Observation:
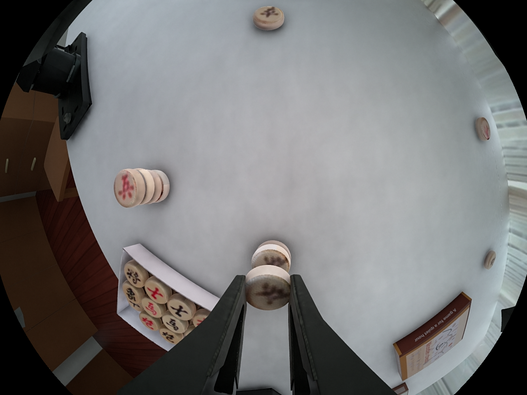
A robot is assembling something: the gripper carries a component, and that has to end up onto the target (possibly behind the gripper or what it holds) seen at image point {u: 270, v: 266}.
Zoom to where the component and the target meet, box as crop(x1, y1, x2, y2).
crop(200, 230, 300, 330)
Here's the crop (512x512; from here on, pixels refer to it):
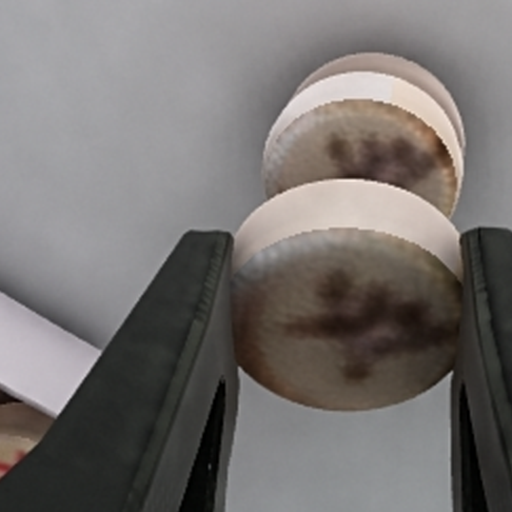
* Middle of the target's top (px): (359, 187)
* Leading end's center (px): (348, 272)
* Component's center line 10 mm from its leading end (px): (345, 330)
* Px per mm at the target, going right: 7.7
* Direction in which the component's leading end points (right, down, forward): [0.05, -0.20, 0.98]
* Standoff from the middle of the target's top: 22.7 mm
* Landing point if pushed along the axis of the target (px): (362, 176)
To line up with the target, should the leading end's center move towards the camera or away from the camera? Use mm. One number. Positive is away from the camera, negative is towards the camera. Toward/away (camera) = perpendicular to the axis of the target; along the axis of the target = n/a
1.7
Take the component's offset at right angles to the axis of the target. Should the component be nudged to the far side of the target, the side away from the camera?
Yes
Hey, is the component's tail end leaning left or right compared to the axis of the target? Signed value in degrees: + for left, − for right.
-4
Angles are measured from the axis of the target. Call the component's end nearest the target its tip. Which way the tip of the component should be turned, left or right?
It should be turned to the right.
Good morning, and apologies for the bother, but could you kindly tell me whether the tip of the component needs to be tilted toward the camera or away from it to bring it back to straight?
Away
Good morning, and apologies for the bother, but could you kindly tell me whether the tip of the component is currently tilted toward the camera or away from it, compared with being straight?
Toward
